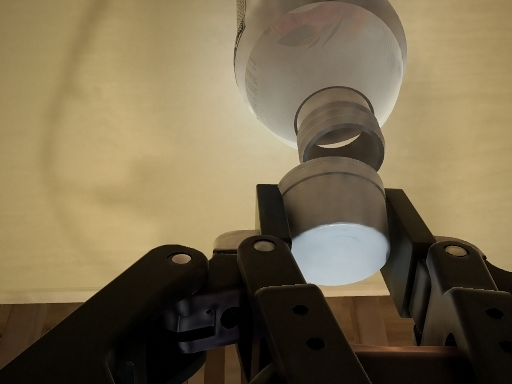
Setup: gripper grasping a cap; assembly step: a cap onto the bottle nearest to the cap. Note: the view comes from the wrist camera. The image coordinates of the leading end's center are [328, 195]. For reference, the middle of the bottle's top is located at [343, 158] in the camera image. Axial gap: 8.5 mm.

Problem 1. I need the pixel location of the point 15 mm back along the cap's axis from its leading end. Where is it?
[333, 233]
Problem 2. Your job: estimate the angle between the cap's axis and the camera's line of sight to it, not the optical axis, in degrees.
47.6
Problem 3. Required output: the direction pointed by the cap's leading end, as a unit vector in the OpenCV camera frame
[-0.01, -0.73, 0.68]
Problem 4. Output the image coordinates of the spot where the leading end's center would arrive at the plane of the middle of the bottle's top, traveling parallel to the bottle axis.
[325, 178]
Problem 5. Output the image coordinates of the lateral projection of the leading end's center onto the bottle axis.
[347, 174]
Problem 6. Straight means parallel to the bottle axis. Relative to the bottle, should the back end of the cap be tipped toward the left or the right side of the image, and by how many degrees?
Toward the right side, 3.0 degrees
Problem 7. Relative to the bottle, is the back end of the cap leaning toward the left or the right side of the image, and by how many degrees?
Toward the left side, 3.0 degrees
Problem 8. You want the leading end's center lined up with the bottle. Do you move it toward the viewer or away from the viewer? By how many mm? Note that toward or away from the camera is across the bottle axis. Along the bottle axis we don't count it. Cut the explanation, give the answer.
6.1 mm toward
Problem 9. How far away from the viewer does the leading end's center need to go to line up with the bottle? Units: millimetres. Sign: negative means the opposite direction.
-6.1
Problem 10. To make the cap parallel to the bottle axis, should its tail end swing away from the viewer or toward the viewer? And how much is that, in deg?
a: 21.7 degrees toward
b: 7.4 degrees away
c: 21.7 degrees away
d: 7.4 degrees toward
d
